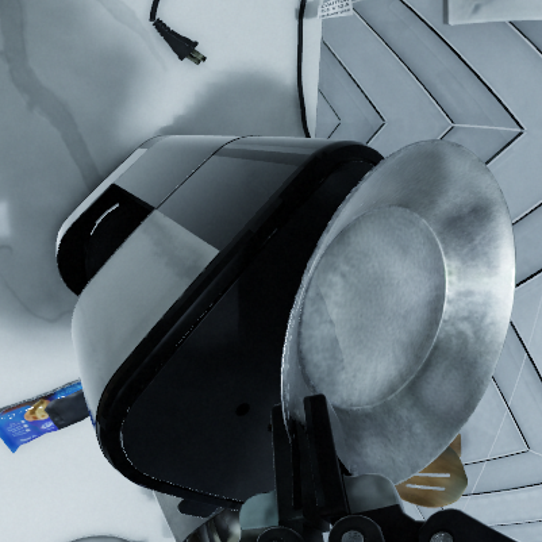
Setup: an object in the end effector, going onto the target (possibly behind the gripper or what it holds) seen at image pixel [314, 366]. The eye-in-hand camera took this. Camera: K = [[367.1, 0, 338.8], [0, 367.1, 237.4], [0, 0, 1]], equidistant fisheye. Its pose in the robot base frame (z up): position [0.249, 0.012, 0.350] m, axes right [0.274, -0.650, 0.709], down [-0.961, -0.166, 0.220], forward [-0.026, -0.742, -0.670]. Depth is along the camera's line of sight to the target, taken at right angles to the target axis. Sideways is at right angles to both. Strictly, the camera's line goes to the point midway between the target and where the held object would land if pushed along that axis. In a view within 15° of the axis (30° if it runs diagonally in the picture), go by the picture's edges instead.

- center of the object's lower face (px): x=383, y=311
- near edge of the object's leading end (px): x=312, y=262
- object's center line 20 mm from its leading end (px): x=423, y=322
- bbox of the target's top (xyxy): [73, 121, 437, 515]
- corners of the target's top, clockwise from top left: x=361, y=121, x=437, y=303, x=286, y=515, x=73, y=458
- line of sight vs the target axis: 53 degrees
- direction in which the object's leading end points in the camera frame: [-0.67, -0.09, 0.73]
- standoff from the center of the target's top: 15.8 mm
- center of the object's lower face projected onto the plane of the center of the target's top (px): x=355, y=299
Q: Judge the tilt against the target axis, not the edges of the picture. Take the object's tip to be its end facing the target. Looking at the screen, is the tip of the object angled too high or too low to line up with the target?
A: Too low
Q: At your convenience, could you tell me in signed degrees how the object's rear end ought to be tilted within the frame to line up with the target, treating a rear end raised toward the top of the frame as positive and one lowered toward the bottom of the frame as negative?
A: -5°
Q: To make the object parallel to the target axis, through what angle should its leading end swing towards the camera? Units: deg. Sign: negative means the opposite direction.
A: 7
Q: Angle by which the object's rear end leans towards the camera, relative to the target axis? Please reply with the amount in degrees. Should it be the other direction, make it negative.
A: 7
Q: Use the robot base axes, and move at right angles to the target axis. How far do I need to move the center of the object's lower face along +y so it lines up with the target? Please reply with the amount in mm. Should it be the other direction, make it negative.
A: 13.5
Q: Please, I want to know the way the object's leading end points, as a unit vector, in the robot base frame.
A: [-0.12, -0.09, -0.99]
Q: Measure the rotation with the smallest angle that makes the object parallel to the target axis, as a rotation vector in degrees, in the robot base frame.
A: [5, -7, 0]
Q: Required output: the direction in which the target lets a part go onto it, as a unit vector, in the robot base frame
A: [0.00, 0.00, -1.00]
